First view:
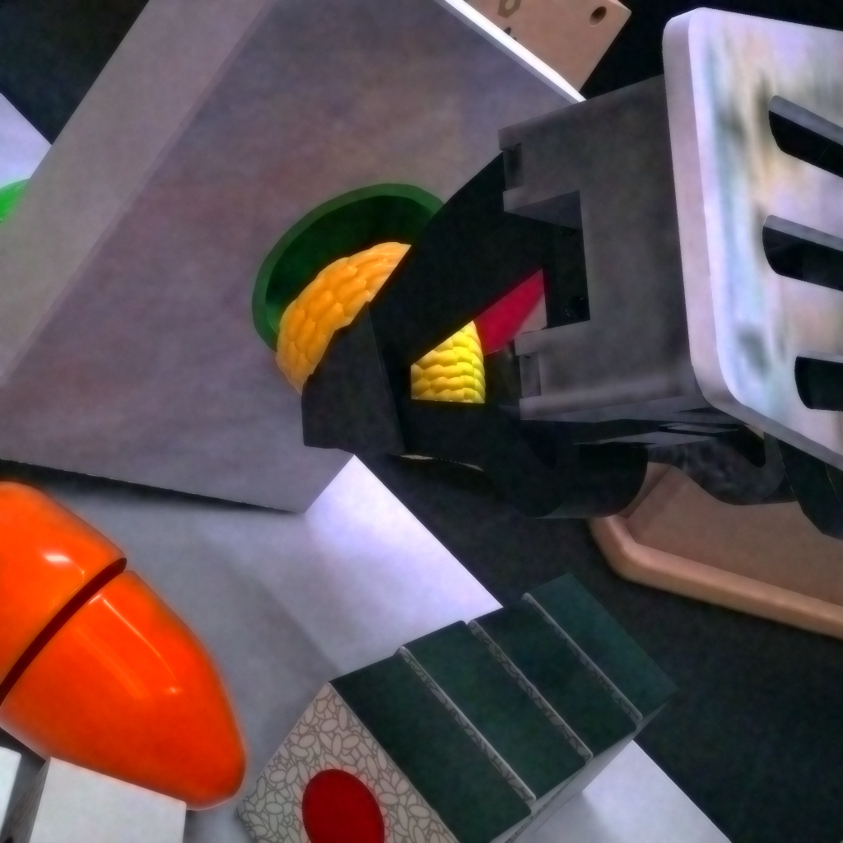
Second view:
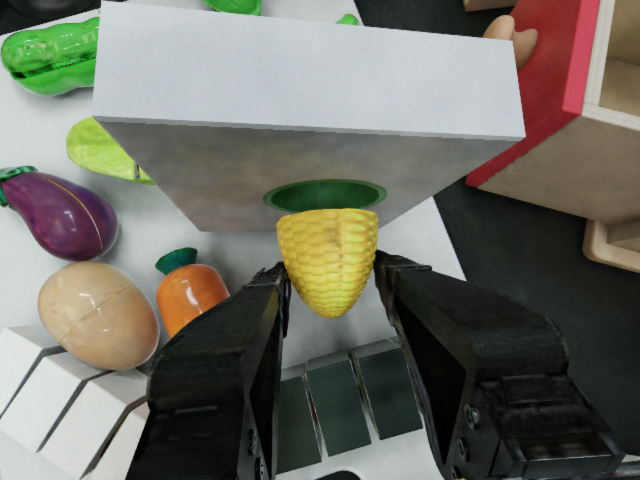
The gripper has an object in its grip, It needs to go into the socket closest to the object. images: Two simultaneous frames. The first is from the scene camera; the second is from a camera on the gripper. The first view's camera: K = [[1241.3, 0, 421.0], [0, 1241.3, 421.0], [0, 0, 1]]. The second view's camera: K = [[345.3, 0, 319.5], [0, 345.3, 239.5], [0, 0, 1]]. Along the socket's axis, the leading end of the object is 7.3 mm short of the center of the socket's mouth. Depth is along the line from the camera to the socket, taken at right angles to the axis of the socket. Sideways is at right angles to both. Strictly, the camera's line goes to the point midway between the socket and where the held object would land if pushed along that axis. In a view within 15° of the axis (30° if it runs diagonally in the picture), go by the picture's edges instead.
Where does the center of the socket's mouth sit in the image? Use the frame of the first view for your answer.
(355, 275)

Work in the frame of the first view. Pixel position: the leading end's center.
(361, 317)

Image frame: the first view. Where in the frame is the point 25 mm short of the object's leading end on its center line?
(422, 396)

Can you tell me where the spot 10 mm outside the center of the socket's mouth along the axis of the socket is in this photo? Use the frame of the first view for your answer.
(378, 304)

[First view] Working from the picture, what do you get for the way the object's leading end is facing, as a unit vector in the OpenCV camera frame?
[-0.51, -0.68, 0.53]

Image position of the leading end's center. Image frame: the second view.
(327, 220)

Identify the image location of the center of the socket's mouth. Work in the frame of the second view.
(324, 199)

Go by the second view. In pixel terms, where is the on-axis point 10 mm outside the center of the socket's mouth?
(325, 224)

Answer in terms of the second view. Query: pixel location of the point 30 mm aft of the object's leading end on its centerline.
(331, 296)

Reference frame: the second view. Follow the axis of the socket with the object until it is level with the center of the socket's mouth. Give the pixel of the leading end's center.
(326, 203)

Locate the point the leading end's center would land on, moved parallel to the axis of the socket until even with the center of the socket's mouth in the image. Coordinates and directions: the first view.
(345, 295)

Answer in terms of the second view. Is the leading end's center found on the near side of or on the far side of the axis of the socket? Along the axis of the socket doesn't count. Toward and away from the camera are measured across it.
far side

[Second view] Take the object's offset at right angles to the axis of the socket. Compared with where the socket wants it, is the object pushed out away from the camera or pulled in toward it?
Pushed out

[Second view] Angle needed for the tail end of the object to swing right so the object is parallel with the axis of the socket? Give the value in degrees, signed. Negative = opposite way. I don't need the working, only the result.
-1

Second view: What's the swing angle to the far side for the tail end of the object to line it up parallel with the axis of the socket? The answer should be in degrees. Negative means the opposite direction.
0

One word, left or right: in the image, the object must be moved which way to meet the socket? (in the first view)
right

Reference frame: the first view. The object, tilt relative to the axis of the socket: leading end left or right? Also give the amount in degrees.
left, 1°
